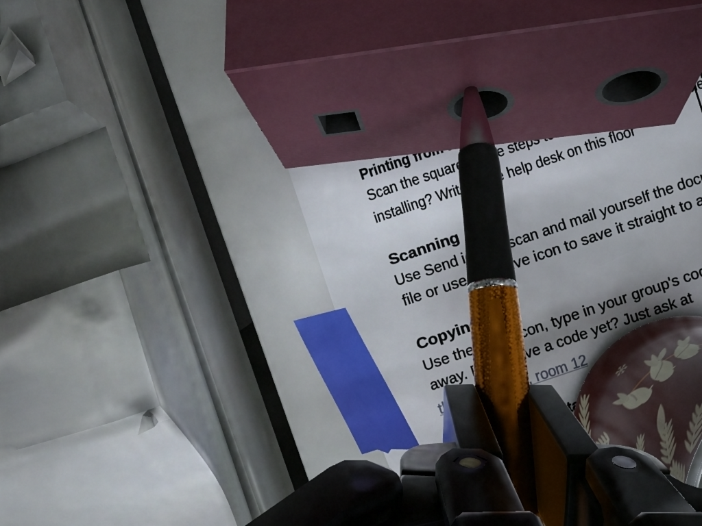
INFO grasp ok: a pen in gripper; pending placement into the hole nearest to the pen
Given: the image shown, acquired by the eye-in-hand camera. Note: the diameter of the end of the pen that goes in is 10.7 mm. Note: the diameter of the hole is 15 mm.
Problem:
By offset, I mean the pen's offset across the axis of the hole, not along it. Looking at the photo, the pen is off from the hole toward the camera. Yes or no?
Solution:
Yes

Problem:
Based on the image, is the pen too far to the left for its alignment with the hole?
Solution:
Yes
